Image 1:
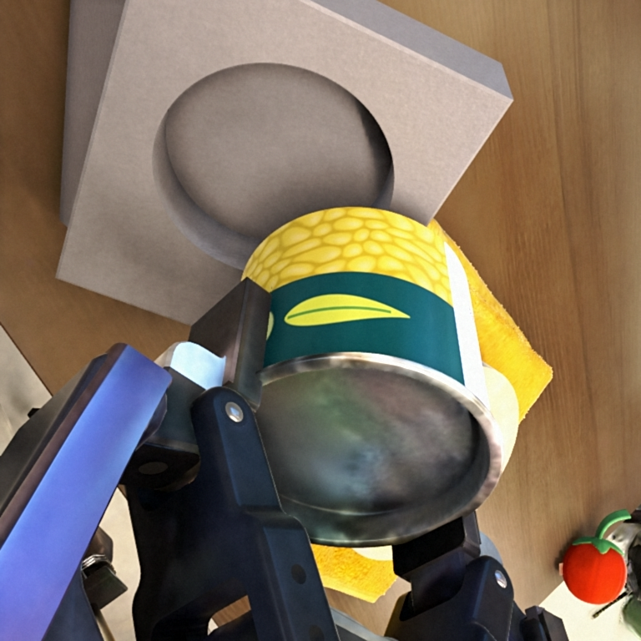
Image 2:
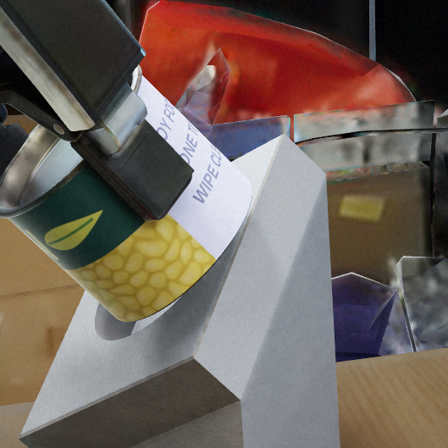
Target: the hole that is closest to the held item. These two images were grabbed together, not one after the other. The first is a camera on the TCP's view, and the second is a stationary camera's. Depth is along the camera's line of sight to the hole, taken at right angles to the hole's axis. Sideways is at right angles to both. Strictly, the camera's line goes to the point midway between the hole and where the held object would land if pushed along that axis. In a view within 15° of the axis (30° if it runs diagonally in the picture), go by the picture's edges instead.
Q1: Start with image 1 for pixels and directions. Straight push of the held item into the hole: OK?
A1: No. Shift the held item 25.0 mm to the left and 28.1 mm nearer to the camera. Then push it straight in.
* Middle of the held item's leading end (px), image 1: (353, 303)
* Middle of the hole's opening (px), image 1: (273, 181)
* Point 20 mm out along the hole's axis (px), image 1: (264, 224)
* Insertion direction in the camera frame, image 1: [0.06, -0.67, 0.74]
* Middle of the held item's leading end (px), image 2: (182, 249)
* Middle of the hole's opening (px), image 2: (160, 268)
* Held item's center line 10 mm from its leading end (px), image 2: (161, 229)
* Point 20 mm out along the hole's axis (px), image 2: (120, 231)
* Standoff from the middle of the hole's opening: 13.0 mm
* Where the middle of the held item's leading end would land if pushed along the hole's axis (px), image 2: (209, 273)
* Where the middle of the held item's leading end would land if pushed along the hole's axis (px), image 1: (354, 274)

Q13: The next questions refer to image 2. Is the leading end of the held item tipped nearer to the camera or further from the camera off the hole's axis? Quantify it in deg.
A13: Nearer, 1°
